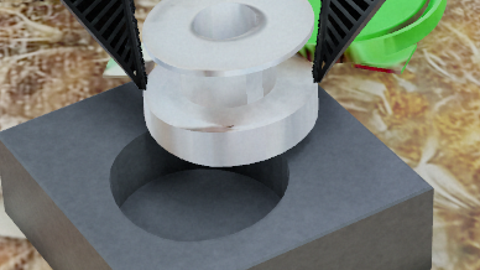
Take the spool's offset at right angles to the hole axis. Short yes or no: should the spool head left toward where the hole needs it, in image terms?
Yes

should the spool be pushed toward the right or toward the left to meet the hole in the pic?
toward the left

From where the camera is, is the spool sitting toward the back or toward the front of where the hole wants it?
back

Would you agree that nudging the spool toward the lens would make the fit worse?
No

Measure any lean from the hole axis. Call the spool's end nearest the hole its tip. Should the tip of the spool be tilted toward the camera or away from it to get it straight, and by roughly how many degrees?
Away from the camera, 4°

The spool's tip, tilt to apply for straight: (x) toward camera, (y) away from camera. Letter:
y

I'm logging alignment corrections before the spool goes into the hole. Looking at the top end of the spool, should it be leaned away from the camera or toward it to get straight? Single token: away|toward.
toward
